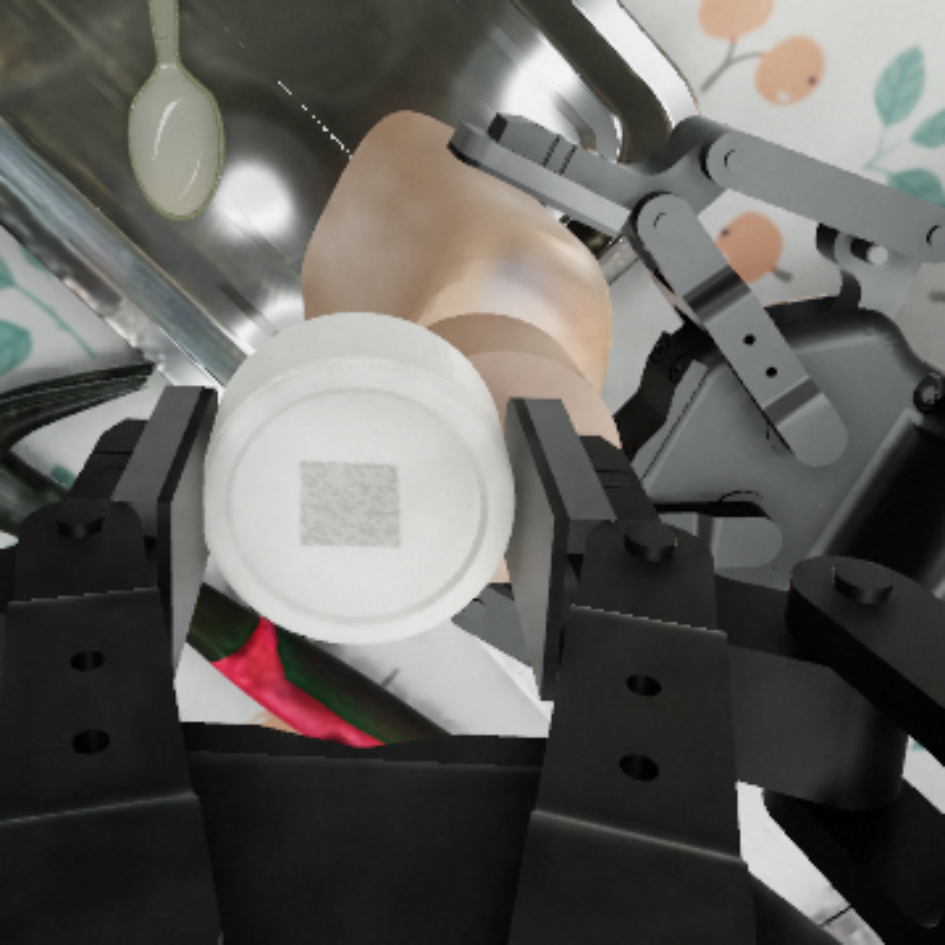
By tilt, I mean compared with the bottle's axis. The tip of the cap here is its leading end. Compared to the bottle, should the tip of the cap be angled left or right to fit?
Left.
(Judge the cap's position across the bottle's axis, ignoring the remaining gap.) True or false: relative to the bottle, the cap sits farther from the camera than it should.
False
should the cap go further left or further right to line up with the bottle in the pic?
further right
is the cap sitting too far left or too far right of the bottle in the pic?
too far left
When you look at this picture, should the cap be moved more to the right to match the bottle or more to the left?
right
